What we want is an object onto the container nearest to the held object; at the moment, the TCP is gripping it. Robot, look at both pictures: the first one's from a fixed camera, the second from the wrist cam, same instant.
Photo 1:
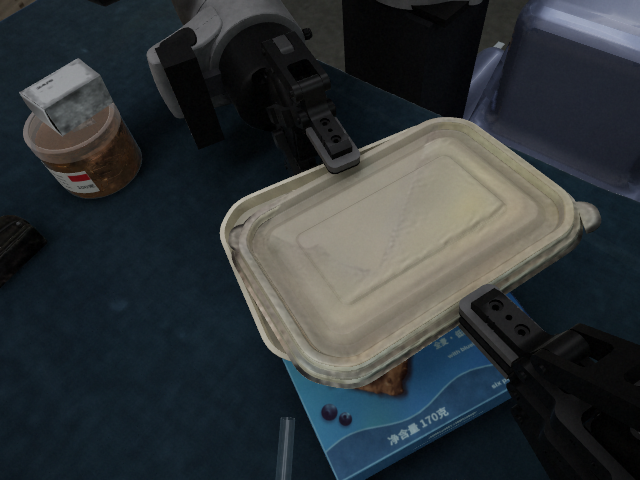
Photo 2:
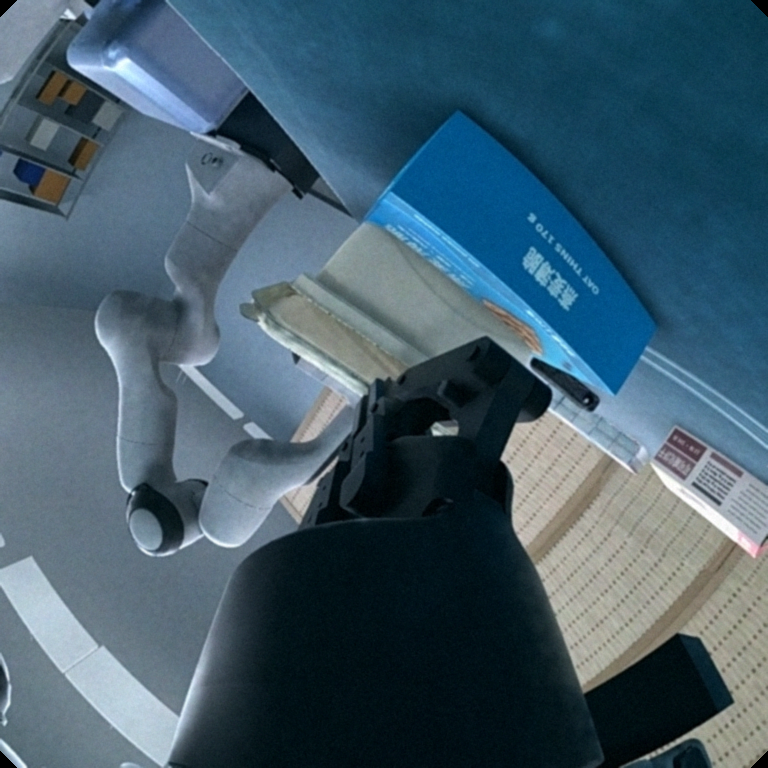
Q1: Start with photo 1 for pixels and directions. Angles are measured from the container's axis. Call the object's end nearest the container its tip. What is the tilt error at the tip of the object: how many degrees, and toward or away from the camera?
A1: 4° toward the camera

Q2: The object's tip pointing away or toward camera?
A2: toward

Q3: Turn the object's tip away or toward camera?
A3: away

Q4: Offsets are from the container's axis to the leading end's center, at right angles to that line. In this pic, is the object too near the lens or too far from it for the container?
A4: Too near

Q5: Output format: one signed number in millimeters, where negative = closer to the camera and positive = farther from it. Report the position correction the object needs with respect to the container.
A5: 8.3

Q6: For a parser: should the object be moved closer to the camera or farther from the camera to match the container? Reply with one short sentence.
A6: It should be moved farther from the camera.

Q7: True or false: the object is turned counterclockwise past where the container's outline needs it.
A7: True

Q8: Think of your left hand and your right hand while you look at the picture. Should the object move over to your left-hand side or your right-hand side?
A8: It should move over to the left-hand side.

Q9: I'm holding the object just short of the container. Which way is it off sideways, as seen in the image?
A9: Right.

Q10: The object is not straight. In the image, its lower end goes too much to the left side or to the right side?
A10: right
